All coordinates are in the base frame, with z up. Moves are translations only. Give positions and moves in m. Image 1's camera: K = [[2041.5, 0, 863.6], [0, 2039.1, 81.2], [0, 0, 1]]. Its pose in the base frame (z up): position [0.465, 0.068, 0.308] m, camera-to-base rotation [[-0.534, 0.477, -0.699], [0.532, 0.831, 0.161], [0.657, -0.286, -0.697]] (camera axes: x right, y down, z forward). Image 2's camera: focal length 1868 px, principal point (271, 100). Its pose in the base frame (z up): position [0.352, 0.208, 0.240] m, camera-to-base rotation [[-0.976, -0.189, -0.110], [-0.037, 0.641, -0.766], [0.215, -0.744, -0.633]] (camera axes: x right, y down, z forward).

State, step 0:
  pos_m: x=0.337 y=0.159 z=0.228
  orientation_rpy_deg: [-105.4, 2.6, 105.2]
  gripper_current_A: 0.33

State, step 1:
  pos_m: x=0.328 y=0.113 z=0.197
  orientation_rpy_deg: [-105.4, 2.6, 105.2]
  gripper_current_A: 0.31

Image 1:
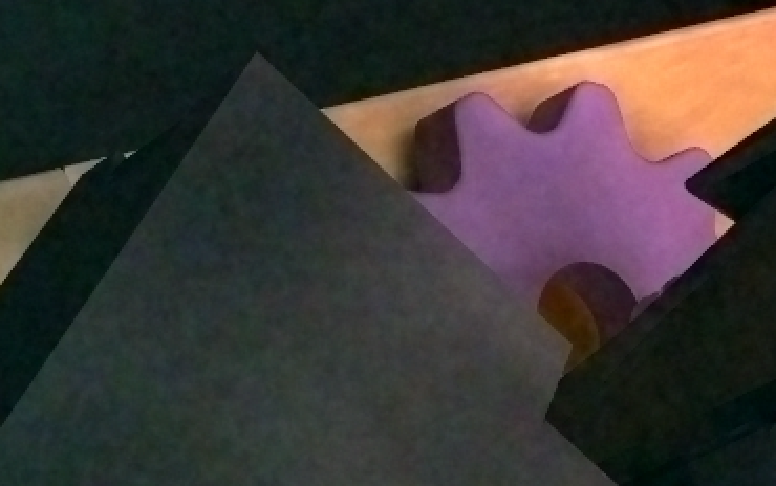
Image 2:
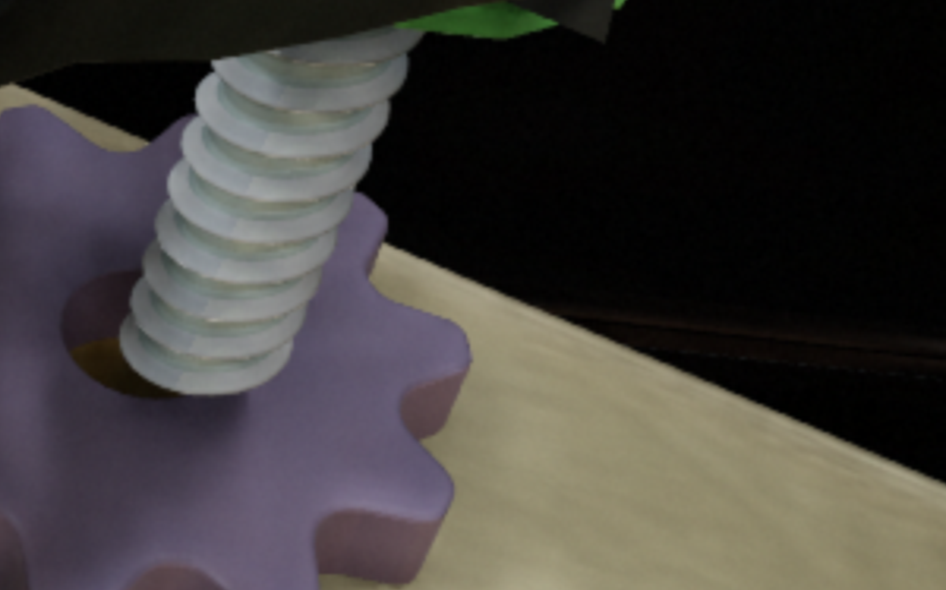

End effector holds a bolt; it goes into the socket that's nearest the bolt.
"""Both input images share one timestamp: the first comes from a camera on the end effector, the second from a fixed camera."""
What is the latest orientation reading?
[-105.4, 2.6, 105.2]
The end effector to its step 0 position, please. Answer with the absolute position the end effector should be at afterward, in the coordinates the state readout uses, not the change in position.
x=0.337 y=0.159 z=0.228
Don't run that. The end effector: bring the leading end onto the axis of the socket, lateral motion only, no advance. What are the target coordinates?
x=0.331 y=0.107 z=0.197
